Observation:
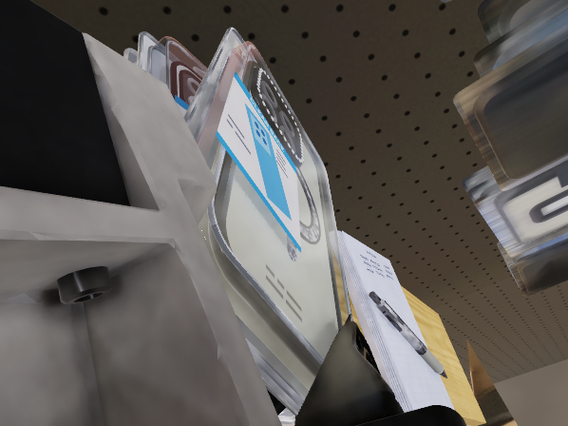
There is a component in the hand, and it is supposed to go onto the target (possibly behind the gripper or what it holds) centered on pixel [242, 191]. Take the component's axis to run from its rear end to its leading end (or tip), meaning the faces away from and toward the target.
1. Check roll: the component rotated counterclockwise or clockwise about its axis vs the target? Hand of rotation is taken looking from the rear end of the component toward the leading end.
Clockwise
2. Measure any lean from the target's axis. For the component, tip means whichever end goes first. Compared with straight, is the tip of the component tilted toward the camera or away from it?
The tip is tilted 4.8° toward the camera.
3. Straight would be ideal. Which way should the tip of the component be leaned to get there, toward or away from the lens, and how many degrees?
Away from the lens, 4.8°
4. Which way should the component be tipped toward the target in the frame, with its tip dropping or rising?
dropping
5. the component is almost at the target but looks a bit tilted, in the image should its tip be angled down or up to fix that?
its tip should be angled down.
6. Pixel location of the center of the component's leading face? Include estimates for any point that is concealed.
(270, 176)
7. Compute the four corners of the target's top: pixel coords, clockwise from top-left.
(165, 28), (270, 123), (339, 399), (168, 371)
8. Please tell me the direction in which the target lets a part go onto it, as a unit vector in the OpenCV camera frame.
[-0.80, 0.49, 0.36]
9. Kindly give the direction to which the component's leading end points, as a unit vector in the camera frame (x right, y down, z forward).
[-0.87, 0.41, 0.27]
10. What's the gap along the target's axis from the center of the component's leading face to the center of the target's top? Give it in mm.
16 mm
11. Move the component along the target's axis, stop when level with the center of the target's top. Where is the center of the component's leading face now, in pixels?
(243, 193)
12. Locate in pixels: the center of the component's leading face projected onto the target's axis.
(268, 174)
